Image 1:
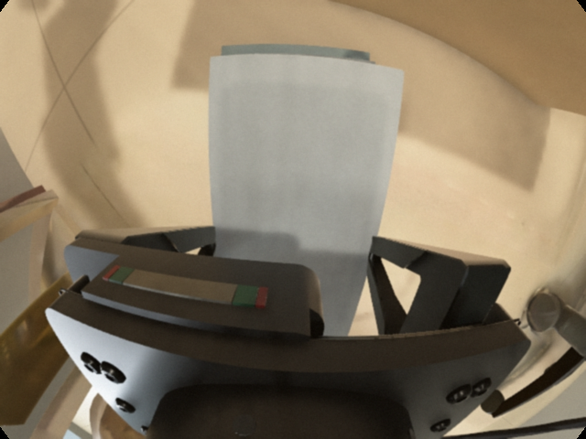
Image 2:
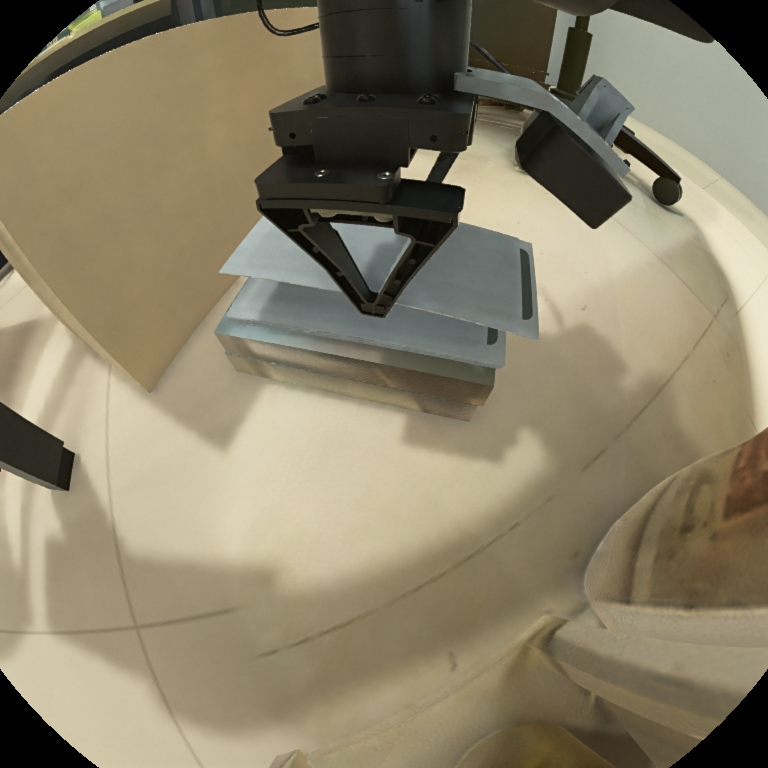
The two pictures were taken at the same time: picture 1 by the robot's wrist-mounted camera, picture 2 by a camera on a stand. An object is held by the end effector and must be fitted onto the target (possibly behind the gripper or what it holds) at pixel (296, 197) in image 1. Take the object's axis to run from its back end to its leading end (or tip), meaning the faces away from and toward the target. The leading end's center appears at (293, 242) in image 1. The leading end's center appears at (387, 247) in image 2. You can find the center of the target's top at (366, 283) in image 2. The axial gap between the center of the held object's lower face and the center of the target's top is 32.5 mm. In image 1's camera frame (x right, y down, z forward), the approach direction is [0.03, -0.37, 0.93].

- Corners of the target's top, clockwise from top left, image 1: (230, 53), (376, 61), (345, 307), (237, 302)
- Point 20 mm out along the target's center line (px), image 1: (296, 208)
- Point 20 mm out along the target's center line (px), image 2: (364, 260)
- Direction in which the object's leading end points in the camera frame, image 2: [-0.05, 0.46, 0.89]
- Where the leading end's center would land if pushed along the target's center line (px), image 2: (387, 287)
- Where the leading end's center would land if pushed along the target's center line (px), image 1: (295, 218)
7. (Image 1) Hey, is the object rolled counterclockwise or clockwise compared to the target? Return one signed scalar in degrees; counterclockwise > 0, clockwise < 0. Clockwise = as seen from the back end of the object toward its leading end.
-1
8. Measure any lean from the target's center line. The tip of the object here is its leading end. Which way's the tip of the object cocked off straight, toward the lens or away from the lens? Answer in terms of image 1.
Toward
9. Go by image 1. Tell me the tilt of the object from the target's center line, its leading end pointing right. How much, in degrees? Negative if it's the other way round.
1
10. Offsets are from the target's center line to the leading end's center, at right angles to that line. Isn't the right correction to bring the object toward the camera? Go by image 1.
Yes
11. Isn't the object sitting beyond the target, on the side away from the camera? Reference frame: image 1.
Yes
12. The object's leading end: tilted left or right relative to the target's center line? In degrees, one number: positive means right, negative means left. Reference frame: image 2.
-3
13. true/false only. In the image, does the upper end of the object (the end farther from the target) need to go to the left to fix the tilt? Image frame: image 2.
true
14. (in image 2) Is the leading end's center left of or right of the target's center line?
Right
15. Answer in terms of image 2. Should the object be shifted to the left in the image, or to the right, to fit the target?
It should be shifted to the left.
